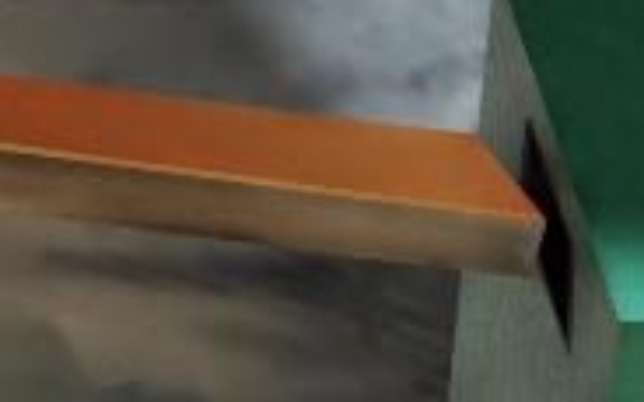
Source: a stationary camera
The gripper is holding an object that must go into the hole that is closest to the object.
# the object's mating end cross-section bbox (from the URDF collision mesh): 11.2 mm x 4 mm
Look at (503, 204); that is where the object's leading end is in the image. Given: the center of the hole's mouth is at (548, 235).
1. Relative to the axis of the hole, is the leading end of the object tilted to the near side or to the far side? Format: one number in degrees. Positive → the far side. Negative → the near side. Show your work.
If it were straight, the object would be seen about 77° from end-on
It's seen about 50° from end-on
Its tail end leans 77 - 50 = 27° to the near side, so its leading end points to the far side
Answer: 27
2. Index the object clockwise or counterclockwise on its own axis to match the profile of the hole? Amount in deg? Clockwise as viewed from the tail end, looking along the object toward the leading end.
3° clockwise
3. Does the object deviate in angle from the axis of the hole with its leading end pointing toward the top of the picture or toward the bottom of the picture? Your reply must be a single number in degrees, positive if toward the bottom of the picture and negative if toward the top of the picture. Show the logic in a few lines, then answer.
Leading end at (503, 204)
30 mm back along its center line: (150, 163)
If it were straight, that would be at (61, 233)
The difference has a component of 62.9 px toward the top of the picture
At about 15.29 px/mm, that's 62.9 / 15.29 = 4.1 mm
Its tail end leans asin(4.1 / 30) = 8° that way, so its leading end points toward the bottom of the picture
Answer: 8
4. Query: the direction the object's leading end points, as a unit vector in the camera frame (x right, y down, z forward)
[0.76, 0.11, 0.64]
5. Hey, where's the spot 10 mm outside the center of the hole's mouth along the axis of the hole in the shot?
(403, 245)
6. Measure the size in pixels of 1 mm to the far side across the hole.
3.3
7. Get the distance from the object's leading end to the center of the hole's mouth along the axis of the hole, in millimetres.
3.1
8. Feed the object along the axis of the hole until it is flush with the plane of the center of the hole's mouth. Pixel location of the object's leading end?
(547, 201)
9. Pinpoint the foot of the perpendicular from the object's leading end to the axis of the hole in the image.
(504, 238)
